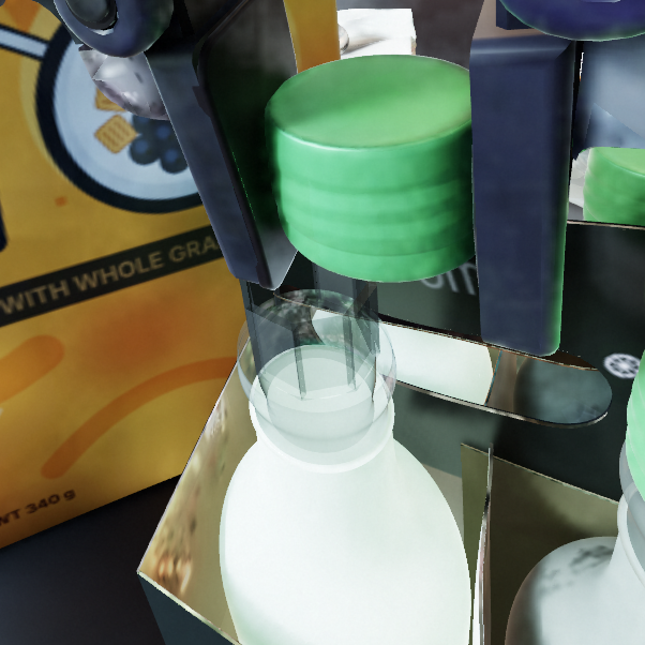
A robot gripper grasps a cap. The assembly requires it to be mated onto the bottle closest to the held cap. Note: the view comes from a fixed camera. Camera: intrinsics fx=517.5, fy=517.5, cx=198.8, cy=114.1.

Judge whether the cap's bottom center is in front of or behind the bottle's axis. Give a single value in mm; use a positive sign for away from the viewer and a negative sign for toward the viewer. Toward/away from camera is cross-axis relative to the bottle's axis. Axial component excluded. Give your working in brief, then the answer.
Bottom at [379, 213], bottle at [304, 278]
Gap along the axis ≈ 15.0 mm
Pushed straight on, it lands at [383, 303]
Its miss has a component of 25.7 px toward the viewer
Scale that way ≈ 4.82 px/mm
Offset = 25.7 / 4.82 = 5.3 mm
=> -5.3

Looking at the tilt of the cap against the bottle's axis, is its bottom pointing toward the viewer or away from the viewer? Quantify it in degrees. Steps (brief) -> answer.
If it were straight, the cap would be seen about 55° from end-on
It's seen about 51° from end-on
Its tail end leans 55 - 51 = 4° toward the viewer, so its bottom points away from the viewer
=> away, 4°

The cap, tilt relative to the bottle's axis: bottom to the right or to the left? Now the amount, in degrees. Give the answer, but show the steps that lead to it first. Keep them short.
Bottom at [379, 213]
10 mm back along its center line: [374, 148]
If it were straight, that would be at [376, 145]
The difference has a component of 2.7 px to the left
At about 8.63 px/mm, that's 2.7 / 8.63 = 0.3 mm
Its tail end leans asin(0.3 / 10) = 2° that way, so its bottom points to the right
=> right, 2°

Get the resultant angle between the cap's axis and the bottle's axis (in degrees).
5°
